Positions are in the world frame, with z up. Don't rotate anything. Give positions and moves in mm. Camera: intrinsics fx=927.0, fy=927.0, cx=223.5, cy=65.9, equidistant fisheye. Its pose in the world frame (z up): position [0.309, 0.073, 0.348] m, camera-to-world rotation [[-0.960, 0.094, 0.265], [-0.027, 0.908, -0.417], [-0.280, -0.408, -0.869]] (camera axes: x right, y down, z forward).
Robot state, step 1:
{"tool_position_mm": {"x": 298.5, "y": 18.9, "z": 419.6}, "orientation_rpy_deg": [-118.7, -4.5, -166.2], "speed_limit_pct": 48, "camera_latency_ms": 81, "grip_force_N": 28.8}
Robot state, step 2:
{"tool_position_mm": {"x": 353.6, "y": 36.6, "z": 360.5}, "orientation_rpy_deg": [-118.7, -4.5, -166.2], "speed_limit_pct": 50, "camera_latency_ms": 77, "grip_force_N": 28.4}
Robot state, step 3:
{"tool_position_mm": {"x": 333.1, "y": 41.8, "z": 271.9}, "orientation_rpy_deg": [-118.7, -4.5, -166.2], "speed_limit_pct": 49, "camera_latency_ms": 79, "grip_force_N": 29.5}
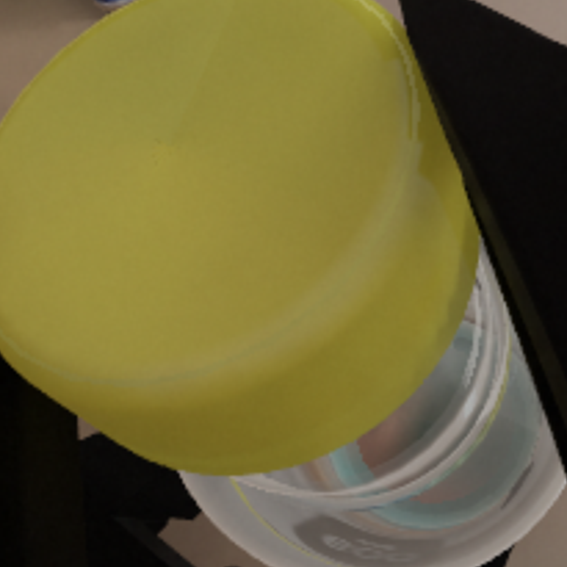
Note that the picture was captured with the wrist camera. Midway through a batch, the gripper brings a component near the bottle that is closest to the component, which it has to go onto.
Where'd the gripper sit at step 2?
{"x": 353.6, "y": 36.6, "z": 360.5}
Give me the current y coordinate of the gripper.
41.8 mm
